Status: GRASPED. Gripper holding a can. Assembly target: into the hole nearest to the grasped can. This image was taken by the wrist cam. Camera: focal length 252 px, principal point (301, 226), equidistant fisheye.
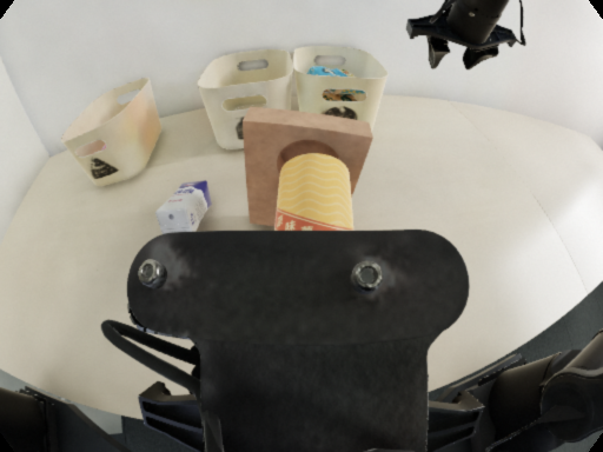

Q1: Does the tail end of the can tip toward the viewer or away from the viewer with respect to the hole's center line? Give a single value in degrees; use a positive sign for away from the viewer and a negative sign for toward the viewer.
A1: 9.1
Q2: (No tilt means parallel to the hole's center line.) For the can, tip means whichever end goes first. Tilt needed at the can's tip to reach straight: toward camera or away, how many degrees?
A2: Away, 9.1°
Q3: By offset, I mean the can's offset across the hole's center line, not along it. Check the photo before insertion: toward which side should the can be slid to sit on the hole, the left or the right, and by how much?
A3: The left, 7 mm
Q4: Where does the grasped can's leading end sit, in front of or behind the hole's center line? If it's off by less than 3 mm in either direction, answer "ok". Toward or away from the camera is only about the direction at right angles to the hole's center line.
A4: In front
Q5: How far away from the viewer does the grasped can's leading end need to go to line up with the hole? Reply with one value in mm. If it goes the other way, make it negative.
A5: 7
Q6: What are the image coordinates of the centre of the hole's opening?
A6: (308, 166)
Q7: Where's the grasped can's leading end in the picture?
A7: (314, 177)
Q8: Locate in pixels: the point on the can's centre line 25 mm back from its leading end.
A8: (314, 198)
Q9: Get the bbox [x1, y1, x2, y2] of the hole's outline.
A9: [276, 139, 340, 188]
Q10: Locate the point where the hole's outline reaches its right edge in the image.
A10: (340, 168)
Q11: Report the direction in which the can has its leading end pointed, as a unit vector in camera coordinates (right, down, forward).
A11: [0.04, -0.89, 0.46]
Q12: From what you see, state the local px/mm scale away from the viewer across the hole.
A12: 0.7
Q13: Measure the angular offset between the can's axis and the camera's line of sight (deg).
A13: 51.5°
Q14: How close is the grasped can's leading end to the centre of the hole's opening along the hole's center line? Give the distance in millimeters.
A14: 24 mm
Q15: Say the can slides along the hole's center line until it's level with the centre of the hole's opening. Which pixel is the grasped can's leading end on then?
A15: (315, 161)
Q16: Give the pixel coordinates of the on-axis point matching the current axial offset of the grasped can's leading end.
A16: (307, 182)
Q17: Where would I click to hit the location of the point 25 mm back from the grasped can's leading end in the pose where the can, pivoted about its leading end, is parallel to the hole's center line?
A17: (313, 196)
